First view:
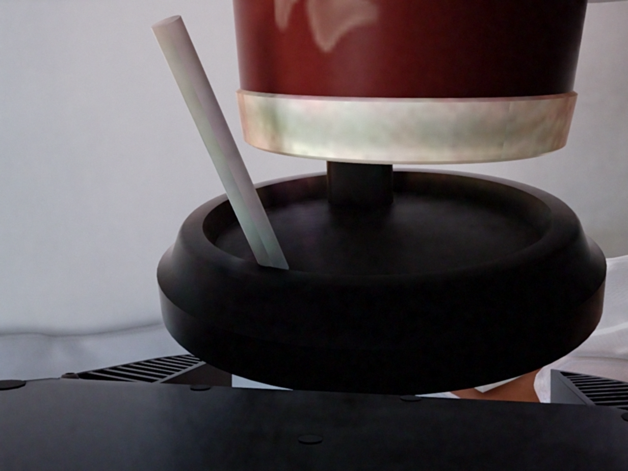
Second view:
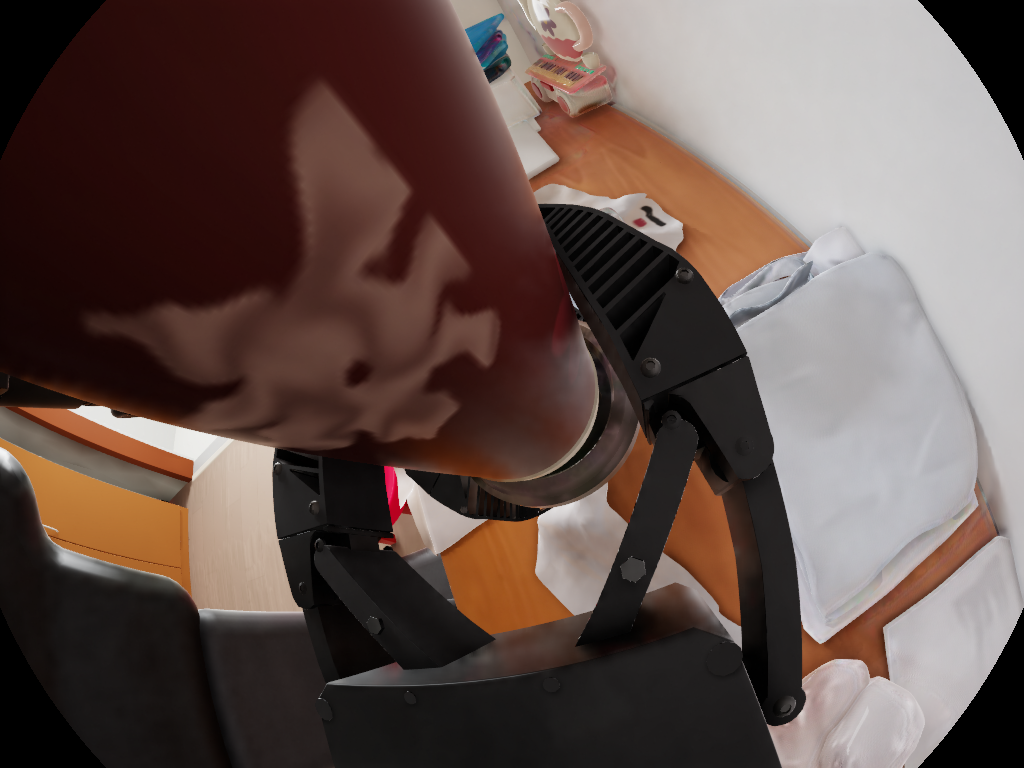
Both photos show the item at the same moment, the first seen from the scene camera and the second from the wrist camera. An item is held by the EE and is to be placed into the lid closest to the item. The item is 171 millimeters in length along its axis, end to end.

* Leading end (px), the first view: x=399, y=140
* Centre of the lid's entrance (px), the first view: x=373, y=213
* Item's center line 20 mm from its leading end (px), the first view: x=403, y=38
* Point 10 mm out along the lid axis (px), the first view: x=372, y=166
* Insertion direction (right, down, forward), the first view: [0.05, 0.94, 0.33]
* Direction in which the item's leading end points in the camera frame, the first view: [0.00, 0.96, 0.26]
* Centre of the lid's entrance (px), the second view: x=533, y=399
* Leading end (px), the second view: x=518, y=400
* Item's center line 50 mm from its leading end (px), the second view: x=457, y=350
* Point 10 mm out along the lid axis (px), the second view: x=524, y=390
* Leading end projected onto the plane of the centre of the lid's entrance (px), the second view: x=532, y=412
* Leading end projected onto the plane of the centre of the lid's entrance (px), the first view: x=400, y=209
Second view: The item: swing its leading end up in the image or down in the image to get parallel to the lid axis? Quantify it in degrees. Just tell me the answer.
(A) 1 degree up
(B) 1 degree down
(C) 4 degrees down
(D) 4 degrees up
C
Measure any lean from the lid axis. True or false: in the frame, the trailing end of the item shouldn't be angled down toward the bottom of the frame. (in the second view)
True
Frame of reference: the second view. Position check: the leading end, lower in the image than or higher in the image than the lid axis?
Lower
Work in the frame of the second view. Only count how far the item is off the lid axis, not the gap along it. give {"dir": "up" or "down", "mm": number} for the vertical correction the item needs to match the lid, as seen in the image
{"dir": "up", "mm": 5.9}
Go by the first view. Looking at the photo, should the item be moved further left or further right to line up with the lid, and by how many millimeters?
Further left, 5.6 mm
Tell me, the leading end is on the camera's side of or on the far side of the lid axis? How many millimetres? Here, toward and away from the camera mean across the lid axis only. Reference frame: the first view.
Far side, 1.9 mm
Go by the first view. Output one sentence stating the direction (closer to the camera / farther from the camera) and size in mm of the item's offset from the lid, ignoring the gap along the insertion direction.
The item is 1.9 mm farther from the camera.
